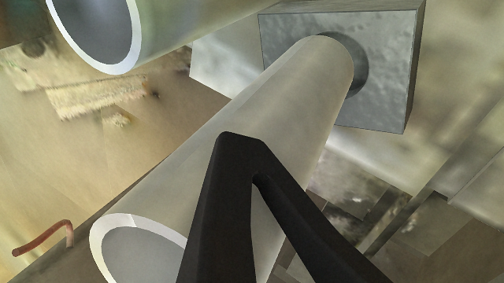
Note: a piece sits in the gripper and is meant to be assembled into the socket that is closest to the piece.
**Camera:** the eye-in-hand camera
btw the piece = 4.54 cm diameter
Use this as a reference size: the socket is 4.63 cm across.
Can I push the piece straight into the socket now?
No. Tilt the piece's tail end 7° to the left and 4° toward the bottom of the picture, pivoting on its leading end. Shift the piece 7.3 mm to the right and 1.6 mm toward the top of the picture. Then slide it straight in.
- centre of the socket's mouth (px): (331, 67)
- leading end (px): (317, 71)
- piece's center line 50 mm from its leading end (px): (295, 101)
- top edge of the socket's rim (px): (337, 31)
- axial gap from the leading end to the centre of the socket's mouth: 6.6 mm
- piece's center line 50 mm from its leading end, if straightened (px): (283, 104)
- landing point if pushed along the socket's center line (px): (320, 67)
